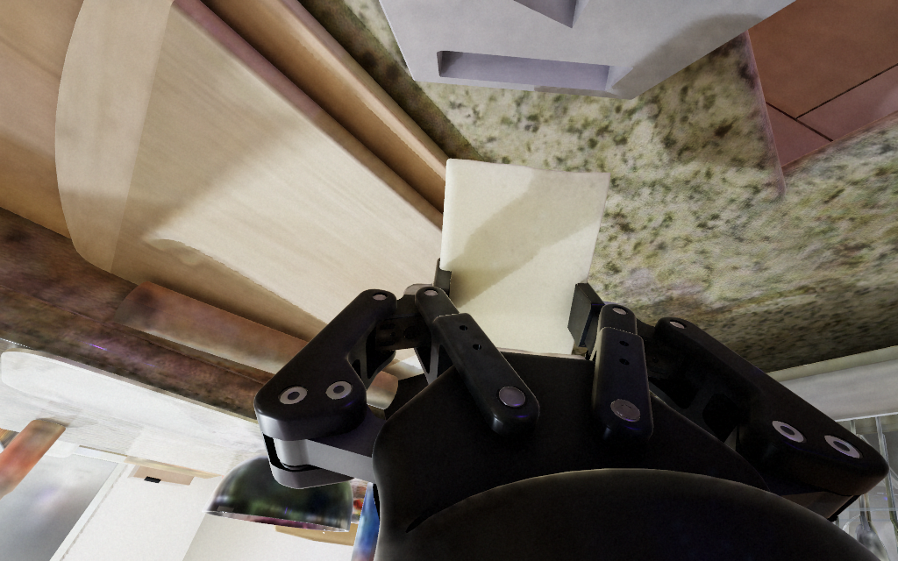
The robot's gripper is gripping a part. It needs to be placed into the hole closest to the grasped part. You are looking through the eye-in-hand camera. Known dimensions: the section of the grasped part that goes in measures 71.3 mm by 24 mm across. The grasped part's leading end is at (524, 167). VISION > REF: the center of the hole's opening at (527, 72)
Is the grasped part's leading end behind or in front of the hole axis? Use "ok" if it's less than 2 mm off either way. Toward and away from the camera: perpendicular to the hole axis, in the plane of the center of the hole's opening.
behind
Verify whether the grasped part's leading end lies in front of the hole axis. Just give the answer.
no
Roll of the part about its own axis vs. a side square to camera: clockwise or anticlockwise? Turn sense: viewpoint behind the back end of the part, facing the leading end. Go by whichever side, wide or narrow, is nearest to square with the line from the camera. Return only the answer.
clockwise
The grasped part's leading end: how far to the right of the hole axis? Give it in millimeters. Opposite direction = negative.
4.3
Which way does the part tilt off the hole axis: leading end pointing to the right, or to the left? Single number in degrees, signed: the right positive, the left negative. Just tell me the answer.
-0.3
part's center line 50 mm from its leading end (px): (509, 273)
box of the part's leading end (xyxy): [446, 157, 612, 175]
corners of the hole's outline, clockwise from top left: (434, 49), (637, 66), (605, 91), (439, 76)
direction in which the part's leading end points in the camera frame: [0.09, -0.96, -0.27]
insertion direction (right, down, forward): [0.09, -0.96, -0.25]
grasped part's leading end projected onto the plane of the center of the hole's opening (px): (537, 81)
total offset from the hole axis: 10.7 mm
